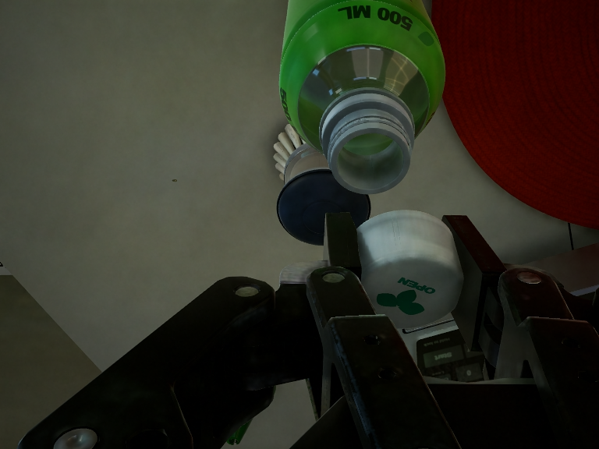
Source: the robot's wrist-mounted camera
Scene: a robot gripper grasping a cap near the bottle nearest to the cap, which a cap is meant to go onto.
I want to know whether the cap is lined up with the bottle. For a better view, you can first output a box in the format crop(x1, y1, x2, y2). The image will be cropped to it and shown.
crop(220, 90, 510, 380)
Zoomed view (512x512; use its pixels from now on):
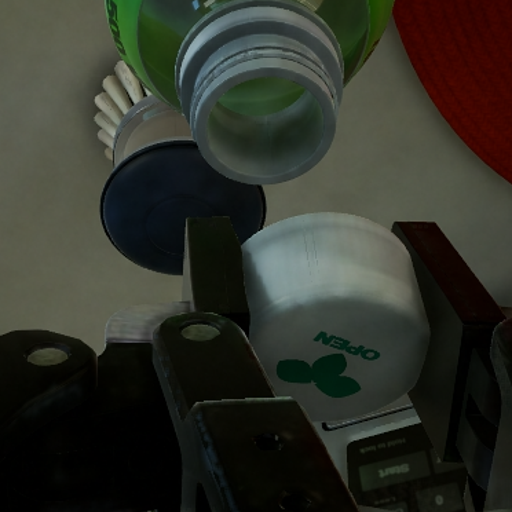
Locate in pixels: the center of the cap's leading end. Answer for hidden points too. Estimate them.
(315, 279)
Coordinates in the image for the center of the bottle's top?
(265, 129)
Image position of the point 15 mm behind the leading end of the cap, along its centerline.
(328, 352)
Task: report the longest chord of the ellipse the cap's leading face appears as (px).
193 px
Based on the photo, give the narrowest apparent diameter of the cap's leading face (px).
133 px
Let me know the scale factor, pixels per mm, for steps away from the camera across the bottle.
4.7
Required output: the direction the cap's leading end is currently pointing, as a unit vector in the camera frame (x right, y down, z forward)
[-0.01, -0.68, 0.73]
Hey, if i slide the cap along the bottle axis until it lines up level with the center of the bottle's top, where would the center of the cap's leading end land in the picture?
(296, 154)
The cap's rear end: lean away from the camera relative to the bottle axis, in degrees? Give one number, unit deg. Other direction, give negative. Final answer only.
5
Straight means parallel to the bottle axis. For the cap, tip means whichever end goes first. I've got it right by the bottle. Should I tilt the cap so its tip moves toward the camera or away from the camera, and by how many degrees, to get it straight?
Tip away from the camera, 5°
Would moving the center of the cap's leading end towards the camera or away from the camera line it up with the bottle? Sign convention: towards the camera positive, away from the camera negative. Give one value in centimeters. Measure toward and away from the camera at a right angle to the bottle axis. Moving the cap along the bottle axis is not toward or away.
0.6
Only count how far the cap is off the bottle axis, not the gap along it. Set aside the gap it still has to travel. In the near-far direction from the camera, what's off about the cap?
It's too far from the camera.
